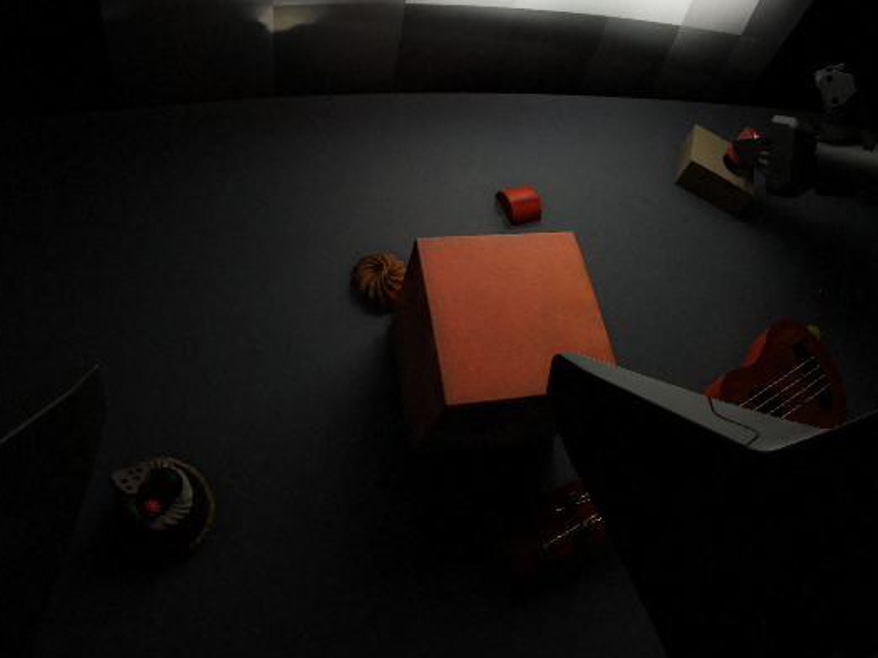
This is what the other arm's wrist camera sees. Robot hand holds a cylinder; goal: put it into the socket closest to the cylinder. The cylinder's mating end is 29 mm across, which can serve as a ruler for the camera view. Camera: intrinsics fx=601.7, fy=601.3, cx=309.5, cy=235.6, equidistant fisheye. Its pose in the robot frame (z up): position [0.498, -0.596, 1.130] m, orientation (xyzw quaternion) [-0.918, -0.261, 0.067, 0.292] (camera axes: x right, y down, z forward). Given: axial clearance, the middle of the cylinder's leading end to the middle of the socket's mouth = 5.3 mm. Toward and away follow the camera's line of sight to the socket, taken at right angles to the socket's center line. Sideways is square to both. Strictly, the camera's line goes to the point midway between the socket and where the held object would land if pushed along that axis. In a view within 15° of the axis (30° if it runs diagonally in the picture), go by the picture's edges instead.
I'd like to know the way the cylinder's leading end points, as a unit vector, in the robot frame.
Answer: [-0.18, -0.19, -0.97]
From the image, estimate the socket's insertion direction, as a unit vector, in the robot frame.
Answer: [0.00, 0.00, -1.00]
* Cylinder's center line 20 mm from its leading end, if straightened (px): (746, 146)
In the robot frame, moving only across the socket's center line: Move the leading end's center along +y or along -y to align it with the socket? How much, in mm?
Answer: Unclear from this view: somewhere between 5 mm -y and 7 mm +y. A closer look or another angle would help.
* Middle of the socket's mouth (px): (735, 165)
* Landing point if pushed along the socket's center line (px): (734, 163)
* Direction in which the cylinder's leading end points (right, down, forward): [-0.28, 0.60, 0.75]
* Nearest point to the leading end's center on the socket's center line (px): (738, 161)
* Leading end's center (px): (736, 160)
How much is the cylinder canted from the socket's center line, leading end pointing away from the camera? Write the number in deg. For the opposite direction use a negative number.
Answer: -14
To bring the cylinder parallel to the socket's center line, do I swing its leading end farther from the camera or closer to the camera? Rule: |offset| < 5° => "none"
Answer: Farther
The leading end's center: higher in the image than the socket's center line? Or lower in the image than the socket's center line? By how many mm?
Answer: 2 mm higher
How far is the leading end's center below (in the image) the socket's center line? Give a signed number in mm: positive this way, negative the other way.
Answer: -2
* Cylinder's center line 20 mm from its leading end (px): (749, 145)
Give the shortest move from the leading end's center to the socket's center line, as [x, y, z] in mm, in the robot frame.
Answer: [1.6, -1.8, 0.0]
